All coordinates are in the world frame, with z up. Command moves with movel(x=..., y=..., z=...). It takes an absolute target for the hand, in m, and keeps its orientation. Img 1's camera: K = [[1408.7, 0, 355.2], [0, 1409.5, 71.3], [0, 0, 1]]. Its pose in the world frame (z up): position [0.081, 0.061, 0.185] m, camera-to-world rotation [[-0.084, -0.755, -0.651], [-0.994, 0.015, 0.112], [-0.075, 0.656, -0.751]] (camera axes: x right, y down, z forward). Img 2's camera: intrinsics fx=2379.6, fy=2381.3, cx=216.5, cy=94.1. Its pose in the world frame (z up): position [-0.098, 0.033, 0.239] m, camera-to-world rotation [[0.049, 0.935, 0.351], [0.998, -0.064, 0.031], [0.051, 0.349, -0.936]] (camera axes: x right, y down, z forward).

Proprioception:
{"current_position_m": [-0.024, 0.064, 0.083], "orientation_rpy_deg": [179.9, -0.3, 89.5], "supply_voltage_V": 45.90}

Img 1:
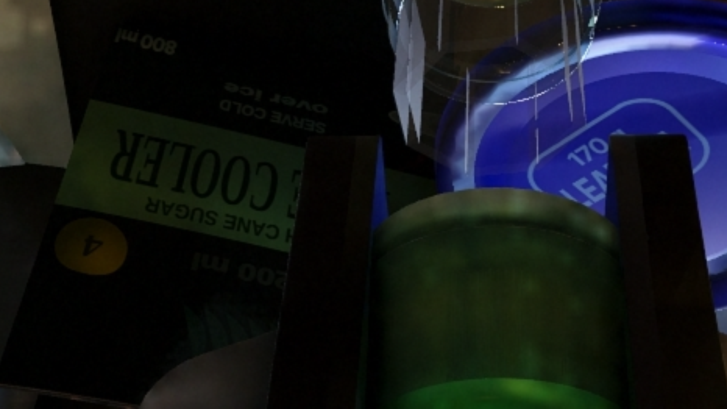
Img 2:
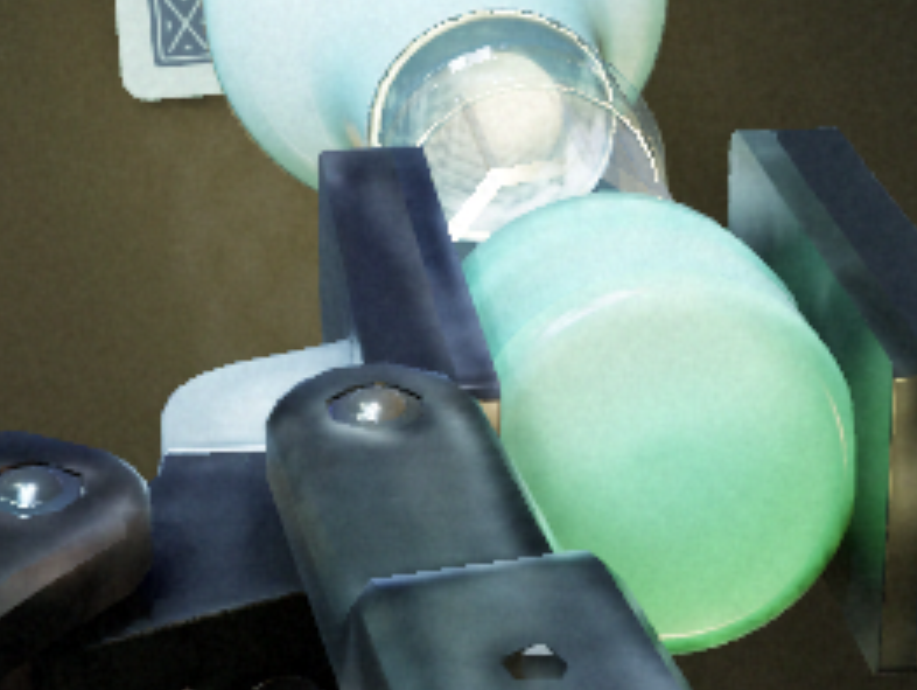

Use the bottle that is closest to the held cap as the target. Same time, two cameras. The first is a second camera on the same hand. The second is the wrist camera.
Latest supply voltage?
45.90 V
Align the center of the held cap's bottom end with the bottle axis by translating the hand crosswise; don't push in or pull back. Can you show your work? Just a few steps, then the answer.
Now at [-0.024, 0.064, 0.083]
Move by [0.002, 0.000, 0.000]
x: -0.024 + 0.002 = -0.022
y: 0.064 + 0.000 = 0.064
z: 0.083 + 0.000 = 0.083
So: movel(x=-0.022, y=0.064, z=0.083)
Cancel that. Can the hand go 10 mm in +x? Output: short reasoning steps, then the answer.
Now at [-0.024, 0.064, 0.083]
Move by [0.010, 0.000, 0.000]
x: -0.024 + 0.010 = -0.014
y: 0.064 + 0.000 = 0.064
z: 0.083 + 0.000 = 0.083
So: movel(x=-0.014, y=0.064, z=0.083)
